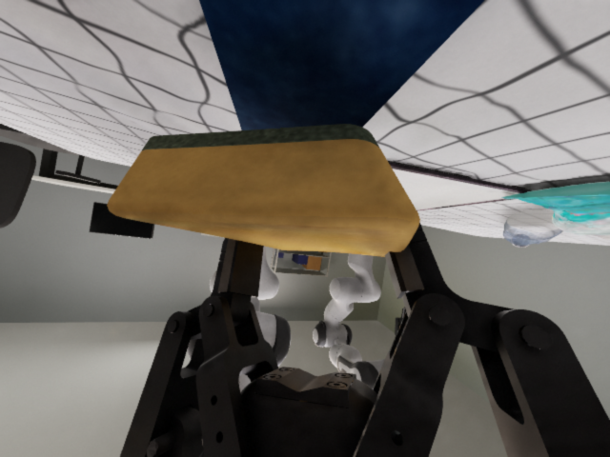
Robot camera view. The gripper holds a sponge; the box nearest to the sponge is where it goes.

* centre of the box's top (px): [296, 122]
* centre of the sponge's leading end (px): [301, 190]
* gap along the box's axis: 26.5 mm
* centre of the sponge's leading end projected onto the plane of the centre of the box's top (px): [309, 139]
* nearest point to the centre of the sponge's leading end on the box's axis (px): [287, 181]
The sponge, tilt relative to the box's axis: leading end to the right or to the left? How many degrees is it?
3° left
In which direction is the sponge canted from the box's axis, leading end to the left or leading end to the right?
left
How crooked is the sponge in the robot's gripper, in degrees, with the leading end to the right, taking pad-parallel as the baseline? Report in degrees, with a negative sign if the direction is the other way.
10
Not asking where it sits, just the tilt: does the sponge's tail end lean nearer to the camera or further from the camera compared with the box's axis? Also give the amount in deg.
9° nearer
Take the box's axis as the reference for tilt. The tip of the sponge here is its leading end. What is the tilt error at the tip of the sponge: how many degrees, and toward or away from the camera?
9° away from the camera
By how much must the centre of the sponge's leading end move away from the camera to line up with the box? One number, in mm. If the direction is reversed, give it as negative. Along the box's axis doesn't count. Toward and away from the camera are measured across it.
-13.8
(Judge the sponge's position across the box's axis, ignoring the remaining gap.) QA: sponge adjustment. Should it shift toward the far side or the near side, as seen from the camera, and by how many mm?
Near side, 13.8 mm
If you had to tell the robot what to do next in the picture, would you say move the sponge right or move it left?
I'd say move it left.
